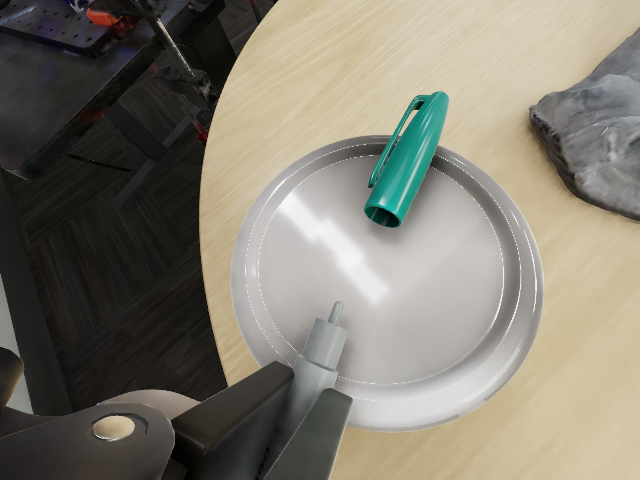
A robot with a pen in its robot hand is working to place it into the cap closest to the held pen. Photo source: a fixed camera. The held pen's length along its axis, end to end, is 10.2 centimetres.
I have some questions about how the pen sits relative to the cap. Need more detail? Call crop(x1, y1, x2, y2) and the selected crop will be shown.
crop(220, 170, 530, 480)
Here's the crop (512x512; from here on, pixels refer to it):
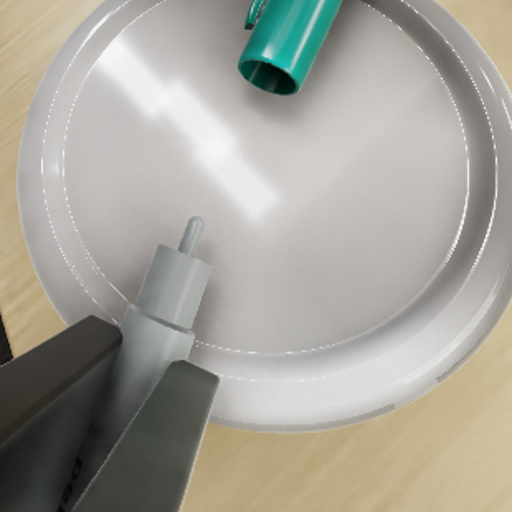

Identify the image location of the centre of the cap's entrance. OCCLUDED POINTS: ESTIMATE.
[267, 77]

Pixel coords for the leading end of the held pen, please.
[199, 216]

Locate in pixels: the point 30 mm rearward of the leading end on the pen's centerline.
[127, 411]

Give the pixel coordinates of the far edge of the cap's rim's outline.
[262, 88]

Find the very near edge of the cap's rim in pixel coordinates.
[273, 65]

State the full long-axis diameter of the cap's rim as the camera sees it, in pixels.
60 px

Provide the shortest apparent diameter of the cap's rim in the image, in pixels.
25 px

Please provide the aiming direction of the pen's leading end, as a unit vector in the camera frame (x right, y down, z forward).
[0.37, -0.88, 0.31]

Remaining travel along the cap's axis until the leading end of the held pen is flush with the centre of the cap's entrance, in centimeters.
2.82 cm

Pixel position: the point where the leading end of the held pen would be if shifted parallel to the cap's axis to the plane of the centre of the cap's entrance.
[266, 77]

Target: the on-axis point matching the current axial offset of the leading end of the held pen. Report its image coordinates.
[200, 216]

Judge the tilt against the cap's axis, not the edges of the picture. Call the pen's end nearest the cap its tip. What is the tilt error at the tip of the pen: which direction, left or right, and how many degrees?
Left, 6°

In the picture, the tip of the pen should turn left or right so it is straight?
right

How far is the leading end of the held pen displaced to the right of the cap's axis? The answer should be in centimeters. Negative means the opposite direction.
-0.02

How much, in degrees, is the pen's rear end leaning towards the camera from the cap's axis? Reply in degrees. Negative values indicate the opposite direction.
2
